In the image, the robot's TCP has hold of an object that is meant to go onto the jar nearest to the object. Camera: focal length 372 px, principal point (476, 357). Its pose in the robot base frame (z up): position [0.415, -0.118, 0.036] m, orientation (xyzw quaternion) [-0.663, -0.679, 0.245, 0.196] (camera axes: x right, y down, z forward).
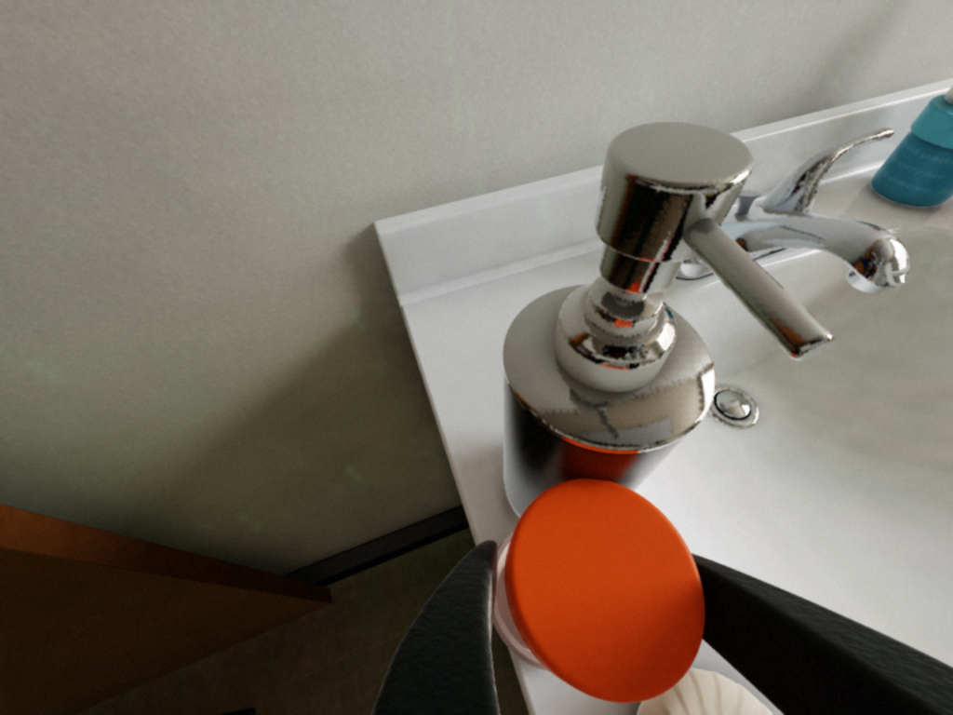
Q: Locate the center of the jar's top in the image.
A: (552, 586)

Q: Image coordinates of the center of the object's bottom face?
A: (589, 579)

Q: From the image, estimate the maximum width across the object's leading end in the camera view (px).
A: 208

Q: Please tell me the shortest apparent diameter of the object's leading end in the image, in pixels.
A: 165

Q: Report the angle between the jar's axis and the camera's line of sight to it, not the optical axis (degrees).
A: 8

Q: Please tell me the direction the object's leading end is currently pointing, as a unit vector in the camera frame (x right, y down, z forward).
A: [0.00, 0.59, 0.81]

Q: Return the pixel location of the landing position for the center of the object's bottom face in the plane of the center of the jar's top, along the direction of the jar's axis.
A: (572, 589)

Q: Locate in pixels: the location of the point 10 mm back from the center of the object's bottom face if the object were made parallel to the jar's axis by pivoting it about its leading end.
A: (595, 575)

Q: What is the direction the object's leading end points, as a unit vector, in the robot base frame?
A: [0.00, -0.06, -1.00]

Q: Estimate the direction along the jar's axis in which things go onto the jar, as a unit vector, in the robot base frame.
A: [0.00, 0.00, -1.00]

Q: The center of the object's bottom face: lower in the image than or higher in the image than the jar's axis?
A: Lower

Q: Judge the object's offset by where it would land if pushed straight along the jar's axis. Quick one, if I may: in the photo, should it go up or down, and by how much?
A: Up, 1.2 mm

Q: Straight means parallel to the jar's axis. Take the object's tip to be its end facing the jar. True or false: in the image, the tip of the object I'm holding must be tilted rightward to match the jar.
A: True

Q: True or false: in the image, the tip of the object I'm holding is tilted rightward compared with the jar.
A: False

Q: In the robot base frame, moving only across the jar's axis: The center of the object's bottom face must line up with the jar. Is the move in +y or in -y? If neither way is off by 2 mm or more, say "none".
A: -y
